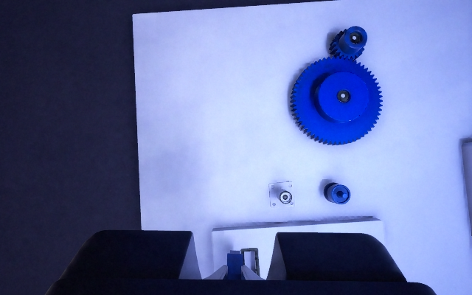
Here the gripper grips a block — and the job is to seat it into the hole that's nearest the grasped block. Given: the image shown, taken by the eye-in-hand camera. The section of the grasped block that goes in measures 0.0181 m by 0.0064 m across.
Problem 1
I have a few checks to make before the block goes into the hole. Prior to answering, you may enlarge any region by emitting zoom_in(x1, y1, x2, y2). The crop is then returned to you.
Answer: zoom_in(200, 195, 300, 295)
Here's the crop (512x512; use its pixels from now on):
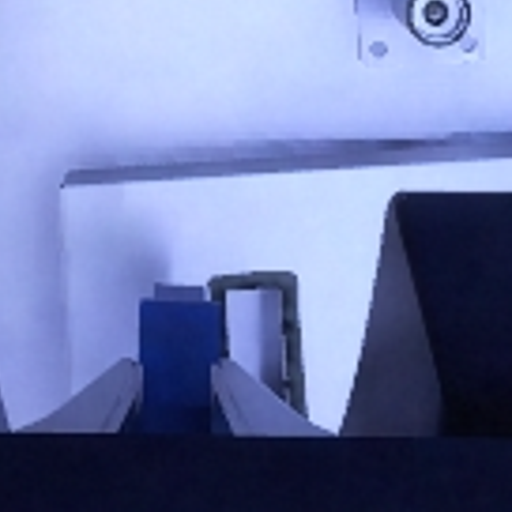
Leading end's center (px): (176, 359)
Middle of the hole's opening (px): (258, 363)
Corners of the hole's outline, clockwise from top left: (224, 290), (281, 287), (291, 437), (234, 440)
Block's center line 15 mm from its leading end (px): (176, 410)
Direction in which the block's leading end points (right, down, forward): [0.00, 0.06, 1.00]
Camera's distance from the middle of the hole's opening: 19.7 cm
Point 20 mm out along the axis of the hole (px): (265, 428)
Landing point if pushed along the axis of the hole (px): (178, 325)
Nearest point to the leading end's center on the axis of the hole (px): (262, 400)

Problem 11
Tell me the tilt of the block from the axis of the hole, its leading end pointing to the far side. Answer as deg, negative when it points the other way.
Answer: 0

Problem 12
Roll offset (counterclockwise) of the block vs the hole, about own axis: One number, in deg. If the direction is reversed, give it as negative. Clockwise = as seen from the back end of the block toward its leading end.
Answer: -6

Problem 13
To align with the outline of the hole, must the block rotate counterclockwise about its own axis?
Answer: Yes

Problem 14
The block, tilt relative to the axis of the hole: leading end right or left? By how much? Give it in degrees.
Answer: 1° left

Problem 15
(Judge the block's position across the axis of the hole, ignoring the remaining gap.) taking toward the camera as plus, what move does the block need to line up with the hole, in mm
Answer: -5.3 mm

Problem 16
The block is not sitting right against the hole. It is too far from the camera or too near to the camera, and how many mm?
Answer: Too near to the camera, by 5.3 mm.
